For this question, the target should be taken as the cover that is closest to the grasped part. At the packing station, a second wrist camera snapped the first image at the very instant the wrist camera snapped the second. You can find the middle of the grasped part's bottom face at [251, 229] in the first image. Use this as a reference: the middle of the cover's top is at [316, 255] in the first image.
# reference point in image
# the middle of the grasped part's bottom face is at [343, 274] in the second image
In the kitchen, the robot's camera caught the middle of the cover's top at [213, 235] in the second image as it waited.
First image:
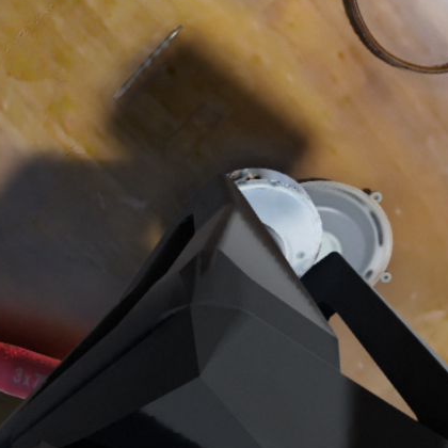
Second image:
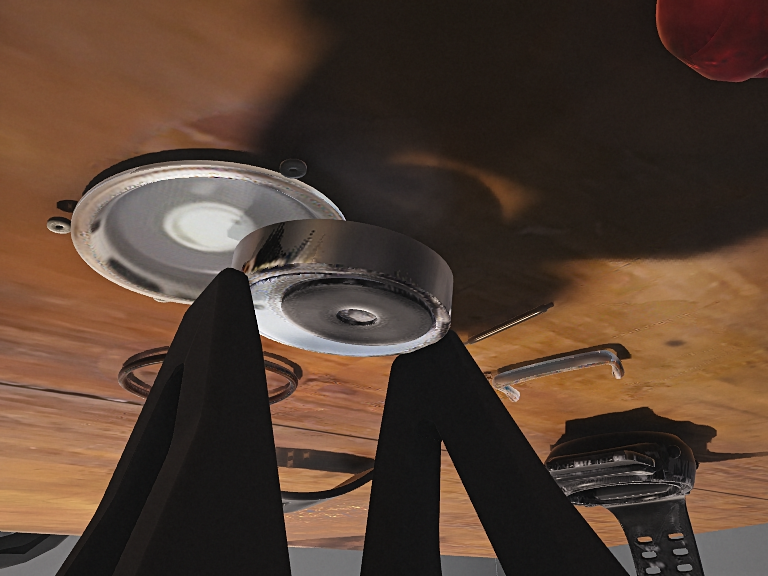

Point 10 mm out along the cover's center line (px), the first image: [320, 273]
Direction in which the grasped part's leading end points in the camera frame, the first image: [-0.16, -0.51, 0.84]
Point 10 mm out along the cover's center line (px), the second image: [210, 295]
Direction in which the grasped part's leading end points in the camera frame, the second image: [0.09, -0.90, 0.43]
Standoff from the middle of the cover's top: 0.39 cm
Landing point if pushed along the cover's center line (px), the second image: [342, 252]
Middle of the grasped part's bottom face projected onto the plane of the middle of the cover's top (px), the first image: [251, 223]
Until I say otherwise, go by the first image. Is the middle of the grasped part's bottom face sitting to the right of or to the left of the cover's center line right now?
Left
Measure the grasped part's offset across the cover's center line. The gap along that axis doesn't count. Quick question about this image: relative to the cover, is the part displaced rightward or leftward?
It's displaced leftward.
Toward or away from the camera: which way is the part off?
Toward the camera
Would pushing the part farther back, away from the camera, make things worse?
No
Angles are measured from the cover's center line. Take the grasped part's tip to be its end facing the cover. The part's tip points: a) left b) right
a
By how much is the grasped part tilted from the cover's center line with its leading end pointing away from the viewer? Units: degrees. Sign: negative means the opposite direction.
-3
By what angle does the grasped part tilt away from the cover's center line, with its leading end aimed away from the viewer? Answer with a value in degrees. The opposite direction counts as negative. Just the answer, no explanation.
-3
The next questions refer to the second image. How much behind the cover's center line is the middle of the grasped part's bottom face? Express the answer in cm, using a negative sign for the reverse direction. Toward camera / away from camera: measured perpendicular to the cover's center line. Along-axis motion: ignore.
0.50
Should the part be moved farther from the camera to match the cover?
No
